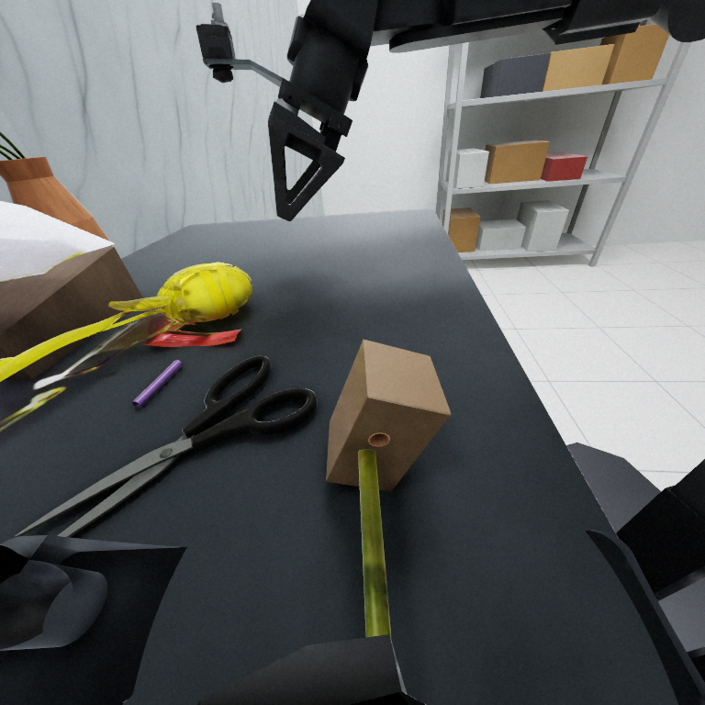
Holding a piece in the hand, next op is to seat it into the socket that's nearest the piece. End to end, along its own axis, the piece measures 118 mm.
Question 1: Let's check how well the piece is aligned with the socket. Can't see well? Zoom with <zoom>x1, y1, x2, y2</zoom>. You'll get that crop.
<zoom>290, 400, 410, 520</zoom>
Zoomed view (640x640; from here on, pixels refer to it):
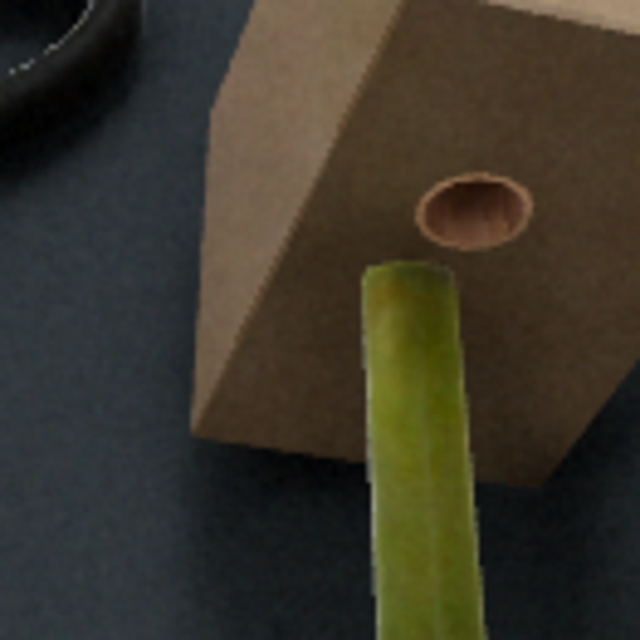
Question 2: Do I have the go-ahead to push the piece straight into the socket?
Not yet. Swing the piece's rear end 7° closer to the camera, pivoting on its leading end. Move the piece 5.8 mm right and 1.7 mm closer to the camera. Then guide it straight in.
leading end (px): [407, 267]
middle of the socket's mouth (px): [474, 212]
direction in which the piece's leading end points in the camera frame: [-0.02, -0.70, 0.71]
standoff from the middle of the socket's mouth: 3.6 mm
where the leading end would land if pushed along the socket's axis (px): [405, 229]
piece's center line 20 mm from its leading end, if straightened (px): [422, 512]
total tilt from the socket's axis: 7°
